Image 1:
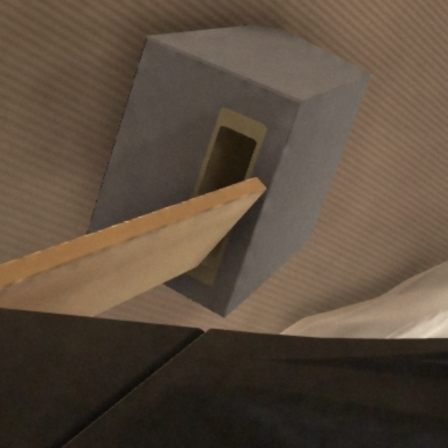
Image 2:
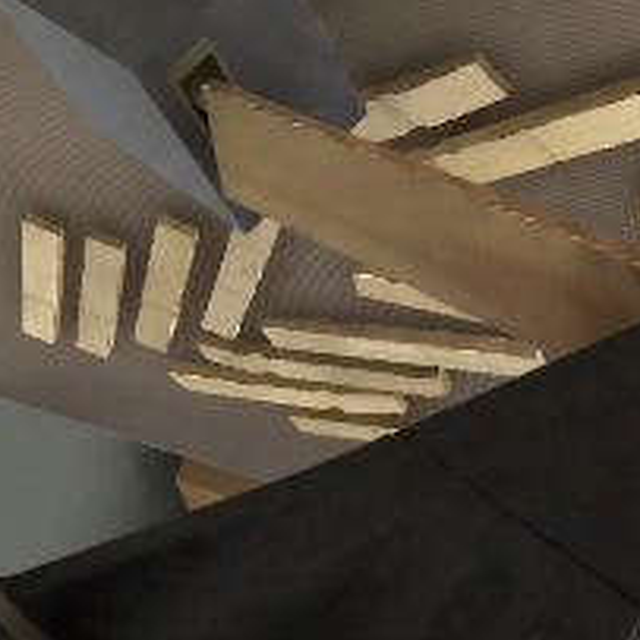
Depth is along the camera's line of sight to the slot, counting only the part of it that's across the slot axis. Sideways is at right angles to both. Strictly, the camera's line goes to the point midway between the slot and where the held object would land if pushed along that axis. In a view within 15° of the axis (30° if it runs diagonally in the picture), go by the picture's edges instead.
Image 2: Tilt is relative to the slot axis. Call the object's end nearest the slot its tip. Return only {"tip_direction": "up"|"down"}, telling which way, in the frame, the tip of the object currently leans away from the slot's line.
{"tip_direction": "down"}
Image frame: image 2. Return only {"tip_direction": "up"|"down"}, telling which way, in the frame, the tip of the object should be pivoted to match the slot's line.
{"tip_direction": "up"}
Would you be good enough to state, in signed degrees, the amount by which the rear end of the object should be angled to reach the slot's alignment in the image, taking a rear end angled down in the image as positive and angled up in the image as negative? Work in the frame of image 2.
+6°
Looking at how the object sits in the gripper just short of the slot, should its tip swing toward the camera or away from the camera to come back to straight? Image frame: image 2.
Its tip should swing 2° away from the camera.
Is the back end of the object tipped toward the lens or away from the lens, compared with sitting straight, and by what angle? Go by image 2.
Away from the lens, 2°
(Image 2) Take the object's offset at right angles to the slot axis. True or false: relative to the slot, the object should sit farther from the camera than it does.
True
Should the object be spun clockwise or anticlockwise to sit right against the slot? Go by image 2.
anticlockwise
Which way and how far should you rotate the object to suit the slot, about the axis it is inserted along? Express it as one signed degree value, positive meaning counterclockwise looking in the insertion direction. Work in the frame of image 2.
+21°
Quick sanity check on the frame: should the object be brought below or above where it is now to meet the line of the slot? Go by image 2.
Above
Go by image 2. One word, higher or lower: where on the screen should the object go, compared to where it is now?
higher
